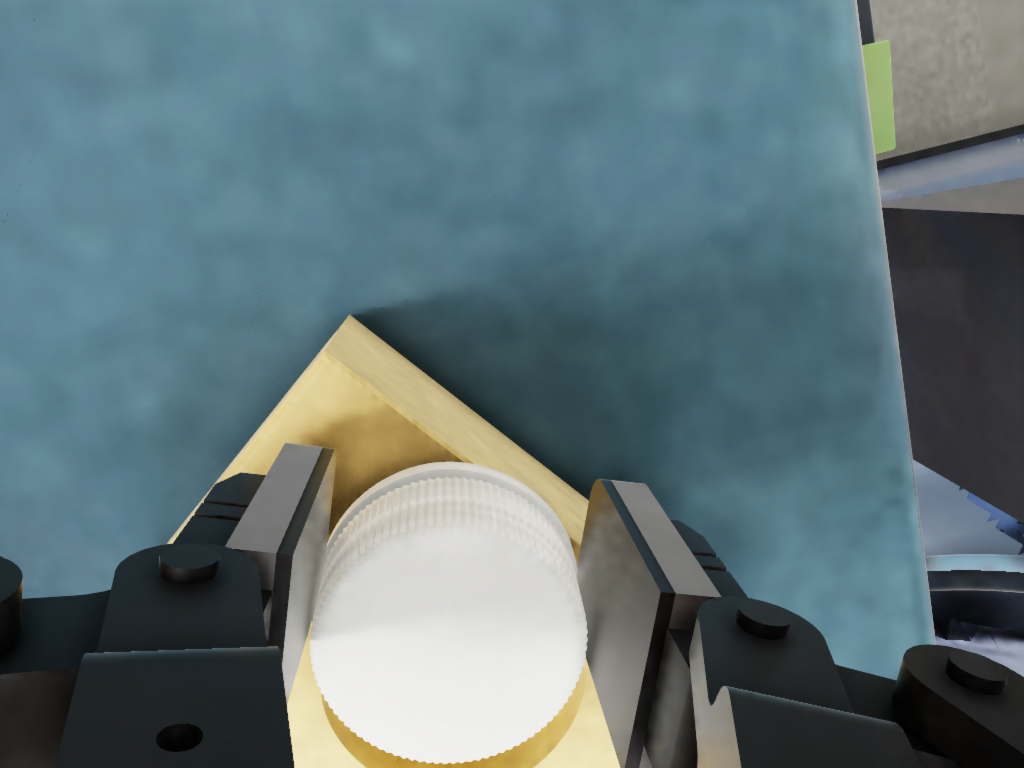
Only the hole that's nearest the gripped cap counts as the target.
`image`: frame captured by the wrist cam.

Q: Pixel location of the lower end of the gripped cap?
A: (449, 579)
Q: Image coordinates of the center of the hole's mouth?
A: (454, 679)
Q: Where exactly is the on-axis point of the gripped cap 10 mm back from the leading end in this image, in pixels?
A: (450, 615)
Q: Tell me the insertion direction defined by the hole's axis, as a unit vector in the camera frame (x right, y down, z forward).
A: [-0.08, -0.22, 0.97]
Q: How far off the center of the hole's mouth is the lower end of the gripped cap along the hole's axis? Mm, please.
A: 1 mm
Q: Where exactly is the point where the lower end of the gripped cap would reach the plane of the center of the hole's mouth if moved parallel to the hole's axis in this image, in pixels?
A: (449, 575)
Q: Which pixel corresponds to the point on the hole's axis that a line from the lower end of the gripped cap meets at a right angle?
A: (454, 684)
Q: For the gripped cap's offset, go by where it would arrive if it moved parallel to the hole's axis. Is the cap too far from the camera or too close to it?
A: Too close to the camera, by 18 mm.
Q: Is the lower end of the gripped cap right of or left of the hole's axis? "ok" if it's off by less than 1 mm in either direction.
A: ok
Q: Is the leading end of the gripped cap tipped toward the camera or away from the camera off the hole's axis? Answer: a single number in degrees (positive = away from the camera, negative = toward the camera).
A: -3.7
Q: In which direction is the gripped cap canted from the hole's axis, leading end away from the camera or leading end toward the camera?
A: toward
